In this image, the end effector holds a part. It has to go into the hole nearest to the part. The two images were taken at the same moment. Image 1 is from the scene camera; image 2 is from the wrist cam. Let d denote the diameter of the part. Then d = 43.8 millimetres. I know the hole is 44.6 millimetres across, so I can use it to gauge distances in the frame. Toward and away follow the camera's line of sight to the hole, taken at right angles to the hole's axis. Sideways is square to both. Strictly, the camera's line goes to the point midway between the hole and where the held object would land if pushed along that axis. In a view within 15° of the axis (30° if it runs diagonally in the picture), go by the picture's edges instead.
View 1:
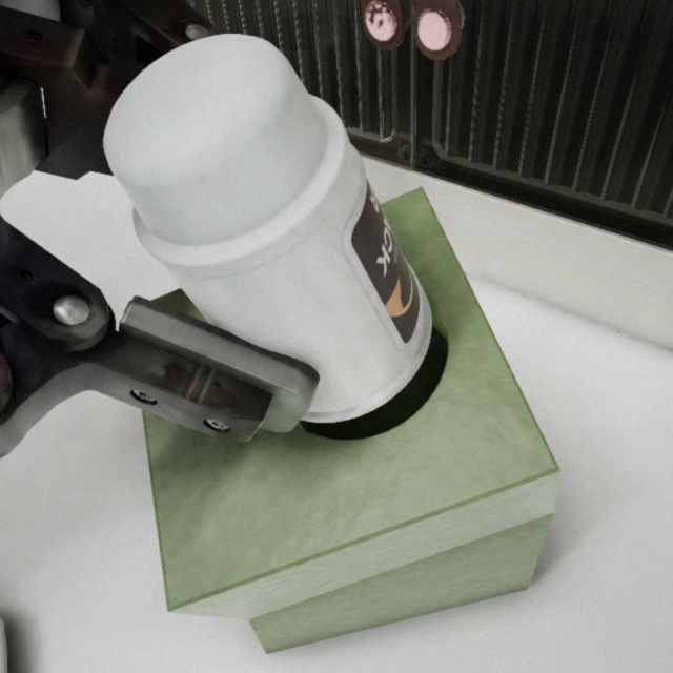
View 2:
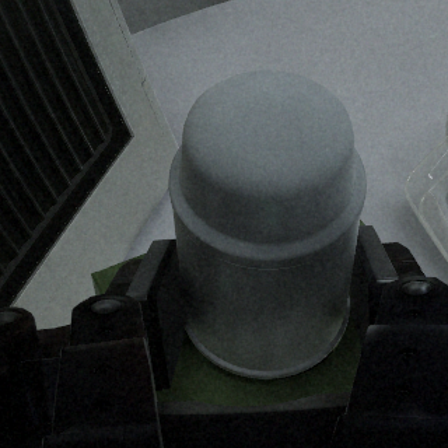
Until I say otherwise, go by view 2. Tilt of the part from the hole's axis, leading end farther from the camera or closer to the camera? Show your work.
If it were straight, the part would be seen about 32° from end-on
It's seen about 26° from end-on
Its tail end leans 32 - 26 = 6° closer to the camera, so its leading end points farther from the camera
Answer: farther
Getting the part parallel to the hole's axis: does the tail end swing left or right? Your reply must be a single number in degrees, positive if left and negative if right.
-3
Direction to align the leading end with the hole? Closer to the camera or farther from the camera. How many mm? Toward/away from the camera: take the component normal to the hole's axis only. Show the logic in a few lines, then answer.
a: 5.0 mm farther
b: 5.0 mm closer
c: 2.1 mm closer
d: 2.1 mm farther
View 2: leading end at (265, 302), hole at (264, 305)
View 1: leading end at (339, 336), hole at (353, 348)
Let g be the gap along the axis, d the offset away from view 2's camera, and s the offset to the right in view 2
s ≈ -0.1 mm
In view 2 it looks 0.8 mm out along the axis: 0.53 g + 0.85 d = 0.8
In view 1 it looks 3.9 mm out along the axis: 0.49 g - 0.67 d - 0.56 s = 3.9
Solving: g = 4.9 mm, d = -2.1 mm
Answer: d
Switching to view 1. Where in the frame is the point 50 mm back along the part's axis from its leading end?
(238, 187)
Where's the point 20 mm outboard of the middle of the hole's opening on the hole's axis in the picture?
(329, 308)
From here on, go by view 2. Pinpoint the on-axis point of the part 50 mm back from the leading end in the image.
(270, 188)
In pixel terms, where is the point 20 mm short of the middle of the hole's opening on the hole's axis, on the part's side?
(271, 263)
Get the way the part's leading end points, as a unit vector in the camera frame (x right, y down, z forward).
[-0.03, 0.73, 0.69]
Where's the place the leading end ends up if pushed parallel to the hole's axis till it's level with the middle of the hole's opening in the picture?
(263, 312)
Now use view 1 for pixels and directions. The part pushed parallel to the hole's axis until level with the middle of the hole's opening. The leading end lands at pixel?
(345, 345)
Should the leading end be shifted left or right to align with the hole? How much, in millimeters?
right, 1.3 mm
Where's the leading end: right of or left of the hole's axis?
left
